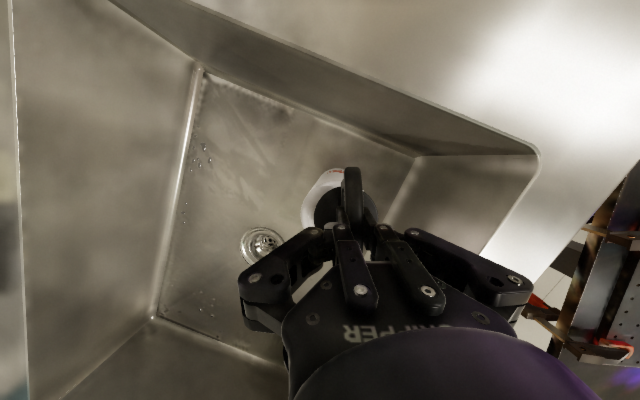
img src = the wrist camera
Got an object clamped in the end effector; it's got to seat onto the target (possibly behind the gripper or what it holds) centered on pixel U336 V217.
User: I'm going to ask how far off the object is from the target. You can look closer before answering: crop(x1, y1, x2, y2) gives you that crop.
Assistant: crop(280, 150, 450, 320)
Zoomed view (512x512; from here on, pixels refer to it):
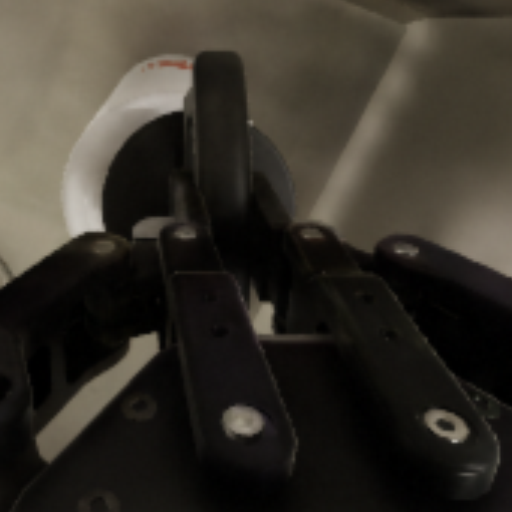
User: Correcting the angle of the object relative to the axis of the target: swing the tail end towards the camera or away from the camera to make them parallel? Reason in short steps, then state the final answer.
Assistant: Leading end at x=190, y=202
50 mm back along its center line: x=214, y=209
If it were straight, that would be at x=195, y=257
The difference has a component of 45.0 px towards the camera
At about 3.15 px/mm, that's 45.0 / 3.15 = 14.3 mm
Its tail end leans asin(14.3 / 50) = 17° that way, so its leading end points away from the camera
Answer: away
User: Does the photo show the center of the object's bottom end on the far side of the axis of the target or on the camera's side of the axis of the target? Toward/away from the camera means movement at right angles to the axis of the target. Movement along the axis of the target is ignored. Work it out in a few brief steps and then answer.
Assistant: Leading end at x=190, y=202, target at x=169, y=204
Gap along the axis ≈ 11.5 mm
Pushed straight on, it lands at x=189, y=192
Its miss has a component of 11.3 px towards the camera
Scale that way ≈ 2.35 px/mm
Offset = 11.3 / 2.35 = 4.8 mm
Answer: camera's side
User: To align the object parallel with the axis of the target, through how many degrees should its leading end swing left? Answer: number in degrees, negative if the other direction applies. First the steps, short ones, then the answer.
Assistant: Leading end at x=190, y=202
50 mm back along its center line: x=214, y=209
If it were straight, that would be at x=195, y=257
The difference has a component of 20.2 px right
At about 3.4 px/mm, that's 20.2 / 3.4 = 5.9 mm
Its tail end leans asin(5.9 / 50) = 7° that way, so its leading end points left
Answer: -7
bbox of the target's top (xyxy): [65, 100, 274, 298]
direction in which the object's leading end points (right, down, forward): [-0.02, 0.05, 1.00]
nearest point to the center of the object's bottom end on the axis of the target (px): x=169, y=214
